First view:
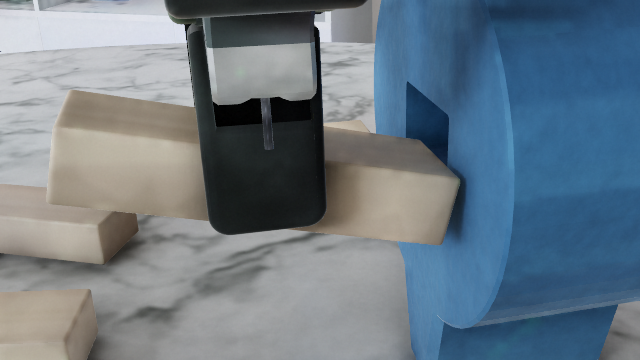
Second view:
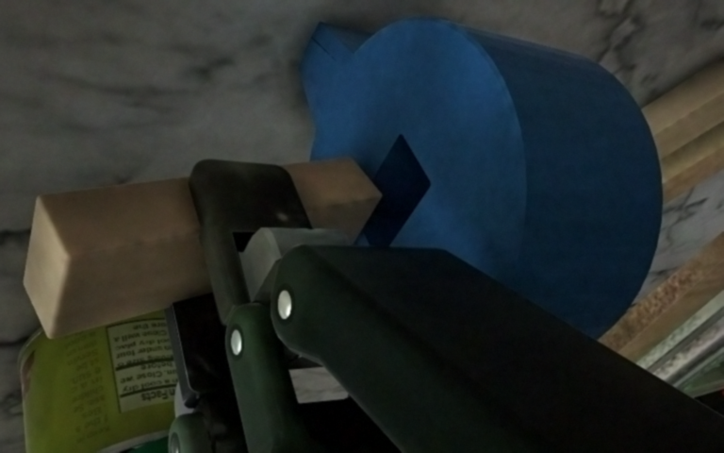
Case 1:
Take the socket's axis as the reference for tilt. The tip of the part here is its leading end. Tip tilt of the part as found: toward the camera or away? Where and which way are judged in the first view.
As found, the tip is tilted 5° away from the camera.

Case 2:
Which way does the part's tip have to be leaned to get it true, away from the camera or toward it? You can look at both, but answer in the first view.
Toward

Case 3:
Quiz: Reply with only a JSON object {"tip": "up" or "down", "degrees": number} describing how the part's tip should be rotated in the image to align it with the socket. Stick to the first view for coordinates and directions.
{"tip": "up", "degrees": 13}

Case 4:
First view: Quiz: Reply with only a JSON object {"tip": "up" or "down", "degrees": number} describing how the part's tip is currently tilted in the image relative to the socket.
{"tip": "down", "degrees": 13}

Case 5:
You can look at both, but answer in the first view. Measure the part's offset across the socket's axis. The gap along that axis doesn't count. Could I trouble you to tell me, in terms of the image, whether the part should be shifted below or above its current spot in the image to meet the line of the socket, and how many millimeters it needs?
Above, 12.2 mm

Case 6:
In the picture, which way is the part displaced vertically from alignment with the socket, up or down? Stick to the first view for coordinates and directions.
Down

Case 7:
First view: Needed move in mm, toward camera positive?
-8.2 mm

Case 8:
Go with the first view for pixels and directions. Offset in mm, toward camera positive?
8.2 mm

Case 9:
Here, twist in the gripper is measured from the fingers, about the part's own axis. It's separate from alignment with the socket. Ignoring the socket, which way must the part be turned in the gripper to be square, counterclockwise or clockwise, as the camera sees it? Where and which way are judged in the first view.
It must be turned clockwise in the gripper.
